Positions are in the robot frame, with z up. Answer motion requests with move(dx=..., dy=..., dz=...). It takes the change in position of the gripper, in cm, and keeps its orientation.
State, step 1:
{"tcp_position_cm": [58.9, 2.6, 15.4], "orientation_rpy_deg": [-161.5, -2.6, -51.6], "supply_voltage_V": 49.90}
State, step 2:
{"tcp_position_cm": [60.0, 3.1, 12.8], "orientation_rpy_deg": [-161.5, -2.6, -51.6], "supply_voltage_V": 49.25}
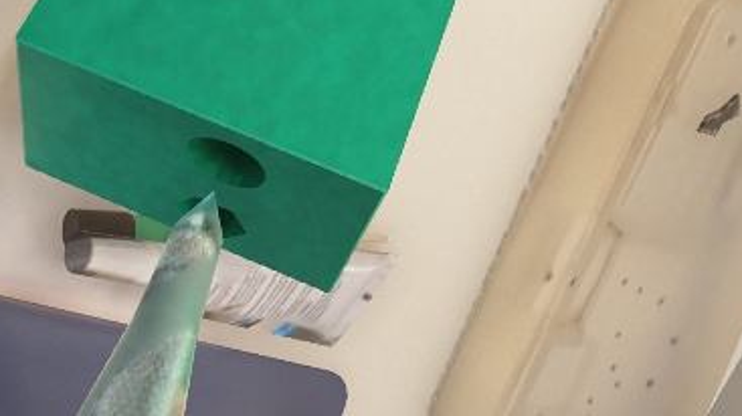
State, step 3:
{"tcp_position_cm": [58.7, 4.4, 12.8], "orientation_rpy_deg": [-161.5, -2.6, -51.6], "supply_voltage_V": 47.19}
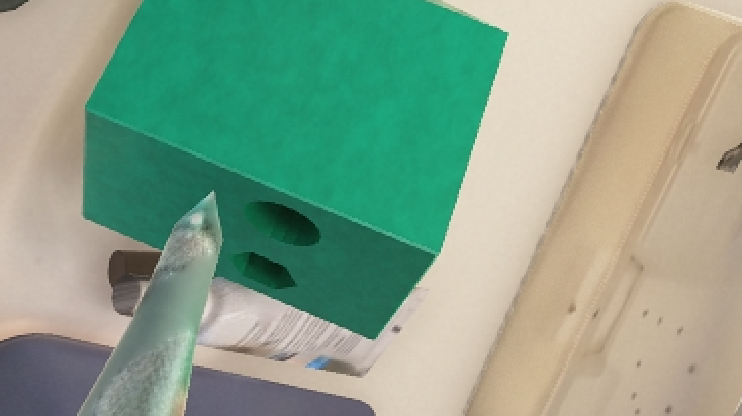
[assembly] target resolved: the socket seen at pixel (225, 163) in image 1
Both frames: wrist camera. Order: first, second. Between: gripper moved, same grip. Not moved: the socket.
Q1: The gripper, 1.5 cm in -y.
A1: move(dx=0.0, dy=-1.5, dz=0.0)

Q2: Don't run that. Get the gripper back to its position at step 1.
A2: move(dx=0.2, dy=-1.8, dz=2.6)
